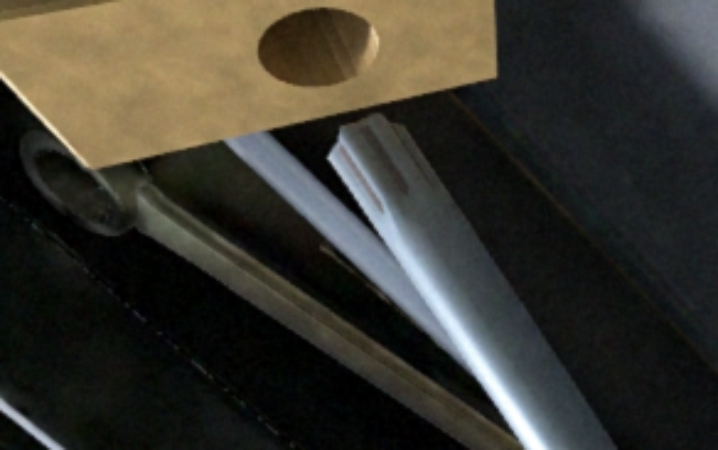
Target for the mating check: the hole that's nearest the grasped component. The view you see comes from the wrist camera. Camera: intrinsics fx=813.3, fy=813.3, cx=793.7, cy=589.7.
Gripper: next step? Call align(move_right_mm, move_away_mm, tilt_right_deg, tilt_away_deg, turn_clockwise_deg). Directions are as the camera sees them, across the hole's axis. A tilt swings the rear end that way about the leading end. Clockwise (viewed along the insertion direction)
align(-0.2, -1.9, -9, -1, 0)
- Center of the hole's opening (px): [320, 49]
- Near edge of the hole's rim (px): [301, 10]
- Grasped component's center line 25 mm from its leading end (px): [501, 343]
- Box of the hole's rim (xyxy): [257, 7, 378, 87]
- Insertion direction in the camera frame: [-0.40, -0.91, -0.11]
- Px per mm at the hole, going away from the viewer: 6.9
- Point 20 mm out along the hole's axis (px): [408, 235]
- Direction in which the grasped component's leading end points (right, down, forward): [-0.53, -0.83, -0.16]
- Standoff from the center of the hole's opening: 8 mm
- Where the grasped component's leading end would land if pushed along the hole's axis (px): [327, 61]
